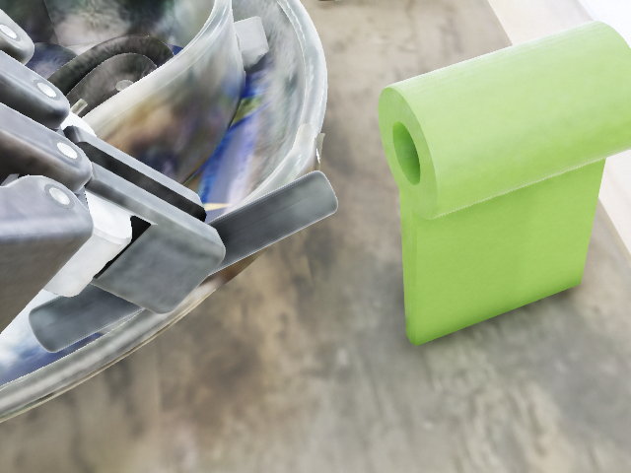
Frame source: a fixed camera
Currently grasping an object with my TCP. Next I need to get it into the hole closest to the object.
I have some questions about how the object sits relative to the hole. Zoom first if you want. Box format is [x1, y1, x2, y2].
[160, 80, 460, 380]
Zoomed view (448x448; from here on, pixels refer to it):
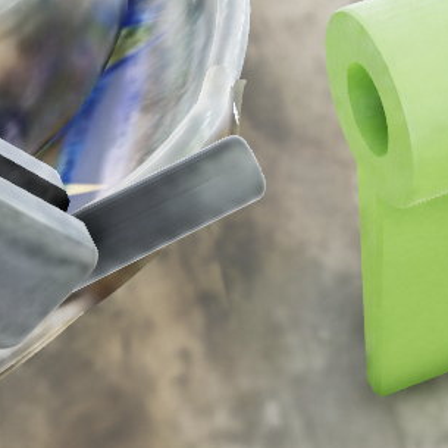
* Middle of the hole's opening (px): (367, 110)
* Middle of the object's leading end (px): (255, 162)
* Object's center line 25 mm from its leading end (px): (104, 236)
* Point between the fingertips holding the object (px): (40, 263)
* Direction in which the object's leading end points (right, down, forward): [0.89, -0.45, 0.08]
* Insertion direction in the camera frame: [0.93, -0.32, 0.20]
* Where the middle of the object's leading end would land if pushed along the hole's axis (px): (368, 124)

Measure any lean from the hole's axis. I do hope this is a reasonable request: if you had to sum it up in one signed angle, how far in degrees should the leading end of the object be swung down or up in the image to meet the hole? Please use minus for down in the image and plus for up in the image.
-8°

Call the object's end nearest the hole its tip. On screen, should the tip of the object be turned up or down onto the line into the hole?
down

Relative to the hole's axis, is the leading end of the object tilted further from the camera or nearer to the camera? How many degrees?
Nearer, 7°

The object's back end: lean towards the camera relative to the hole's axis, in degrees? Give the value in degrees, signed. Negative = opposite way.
-7

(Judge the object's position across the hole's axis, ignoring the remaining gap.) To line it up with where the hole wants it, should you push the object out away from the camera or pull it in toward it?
Pull in

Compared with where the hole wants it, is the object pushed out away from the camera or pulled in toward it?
Pushed out
